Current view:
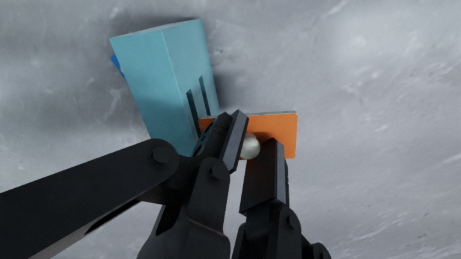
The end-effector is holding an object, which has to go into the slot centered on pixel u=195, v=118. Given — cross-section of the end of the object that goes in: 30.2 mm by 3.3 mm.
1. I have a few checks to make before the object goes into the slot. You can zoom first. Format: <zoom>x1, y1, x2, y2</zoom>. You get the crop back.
<zoom>120, 40, 310, 230</zoom>
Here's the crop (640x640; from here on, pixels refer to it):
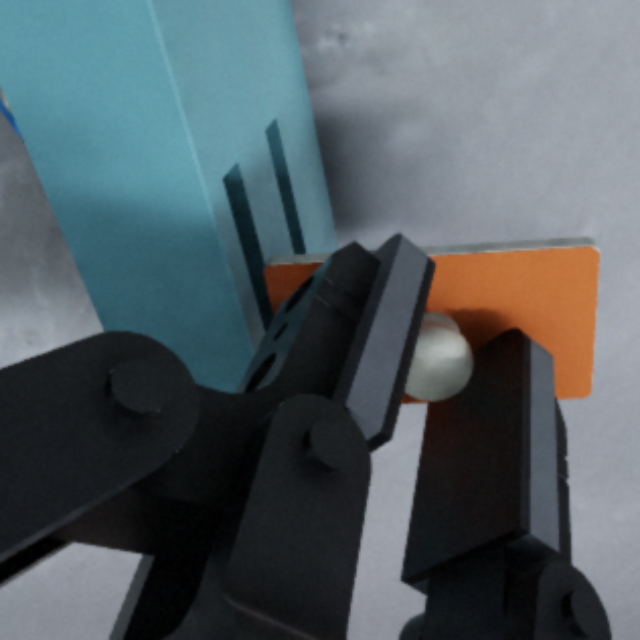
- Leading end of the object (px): (280, 335)
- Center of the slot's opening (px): (255, 263)
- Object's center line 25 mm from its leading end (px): (422, 329)
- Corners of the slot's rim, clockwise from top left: (237, 161), (282, 332), (271, 356), (222, 178)
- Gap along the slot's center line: 3.1 mm
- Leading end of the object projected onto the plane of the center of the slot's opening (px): (263, 336)

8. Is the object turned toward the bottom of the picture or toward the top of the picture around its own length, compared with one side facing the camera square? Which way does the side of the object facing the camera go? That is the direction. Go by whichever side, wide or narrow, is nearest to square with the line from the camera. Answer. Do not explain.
Down

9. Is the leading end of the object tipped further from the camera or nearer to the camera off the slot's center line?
Nearer

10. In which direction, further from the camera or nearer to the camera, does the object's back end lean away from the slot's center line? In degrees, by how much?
Further, 4°

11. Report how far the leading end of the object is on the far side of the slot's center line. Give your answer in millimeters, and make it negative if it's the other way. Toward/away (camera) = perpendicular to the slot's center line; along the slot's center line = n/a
2.0

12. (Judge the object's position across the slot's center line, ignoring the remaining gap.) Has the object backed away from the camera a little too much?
Yes
